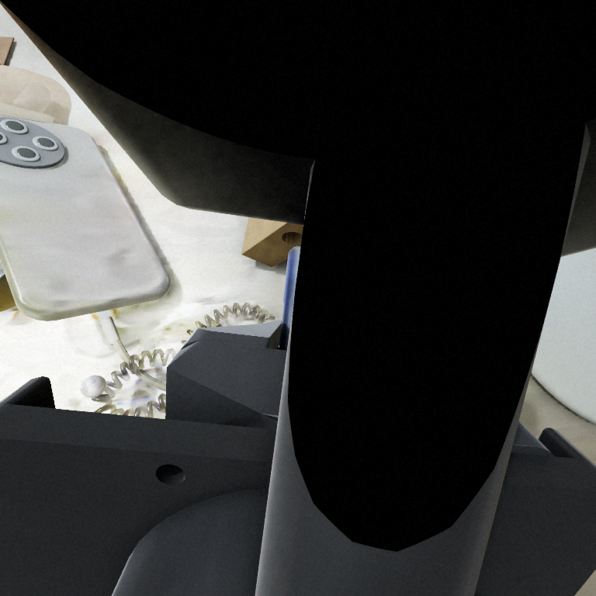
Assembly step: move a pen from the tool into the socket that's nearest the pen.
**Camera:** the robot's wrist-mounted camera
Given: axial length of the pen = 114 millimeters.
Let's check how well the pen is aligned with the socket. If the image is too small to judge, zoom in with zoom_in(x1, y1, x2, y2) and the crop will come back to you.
zoom_in(260, 190, 360, 290)
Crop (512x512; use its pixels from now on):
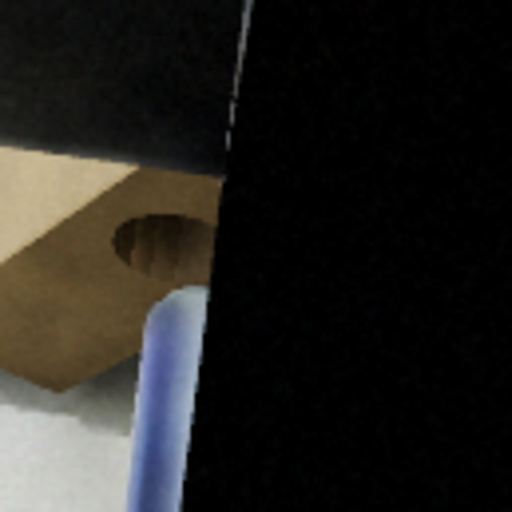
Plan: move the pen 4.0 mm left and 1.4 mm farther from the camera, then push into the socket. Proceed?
No. Swing the pen's tail end 7 deg farther from the camera, pivoting on its leading end. Then make that move, and guide it straight in.
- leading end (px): (203, 312)
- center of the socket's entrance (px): (176, 250)
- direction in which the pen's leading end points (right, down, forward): [0.08, -0.89, 0.45]
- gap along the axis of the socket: 8.5 mm
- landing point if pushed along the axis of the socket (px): (211, 248)
